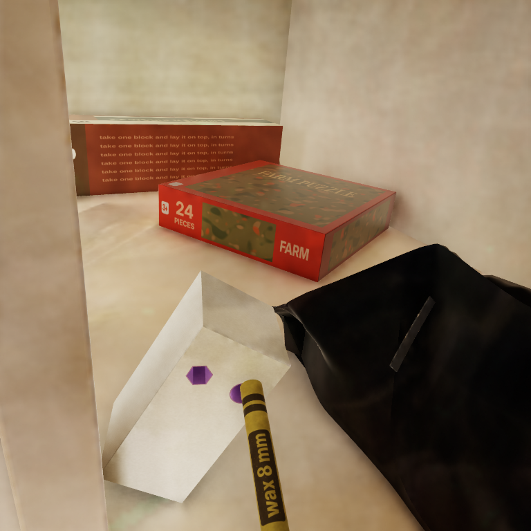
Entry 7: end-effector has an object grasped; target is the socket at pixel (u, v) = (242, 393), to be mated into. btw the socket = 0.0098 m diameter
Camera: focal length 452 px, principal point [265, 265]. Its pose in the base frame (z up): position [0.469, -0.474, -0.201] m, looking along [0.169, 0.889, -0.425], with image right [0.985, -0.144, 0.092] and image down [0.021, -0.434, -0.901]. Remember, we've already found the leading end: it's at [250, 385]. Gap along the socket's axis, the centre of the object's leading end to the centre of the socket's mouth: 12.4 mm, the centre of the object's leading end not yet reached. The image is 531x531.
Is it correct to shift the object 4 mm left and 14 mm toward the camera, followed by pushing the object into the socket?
Not yet. That move goes the wrong way. Tilt the object's rear end 15° toward the camera, pivoting on its leading end. Shift the object 4 mm left and 14 mm away from the camera. Then slide it straight in.
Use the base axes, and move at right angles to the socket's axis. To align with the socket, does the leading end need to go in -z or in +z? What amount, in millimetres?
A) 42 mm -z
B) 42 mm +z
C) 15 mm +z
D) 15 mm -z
D
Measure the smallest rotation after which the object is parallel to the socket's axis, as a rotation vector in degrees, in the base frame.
[-15, 0, -3]
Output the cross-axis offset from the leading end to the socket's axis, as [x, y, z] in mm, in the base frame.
[-0.7, 0.0, -14.6]
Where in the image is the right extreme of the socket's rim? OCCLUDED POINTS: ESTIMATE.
[254, 391]
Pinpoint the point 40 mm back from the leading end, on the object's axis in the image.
[269, 499]
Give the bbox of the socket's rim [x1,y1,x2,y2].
[230, 383, 254, 402]
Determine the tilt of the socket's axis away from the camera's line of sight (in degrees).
42°
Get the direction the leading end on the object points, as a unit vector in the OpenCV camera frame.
[-0.17, -0.65, 0.74]
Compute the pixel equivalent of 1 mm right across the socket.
2.5
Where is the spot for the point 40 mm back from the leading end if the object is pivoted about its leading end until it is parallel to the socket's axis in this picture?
[266, 479]
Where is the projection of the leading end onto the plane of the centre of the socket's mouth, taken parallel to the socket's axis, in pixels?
[247, 364]
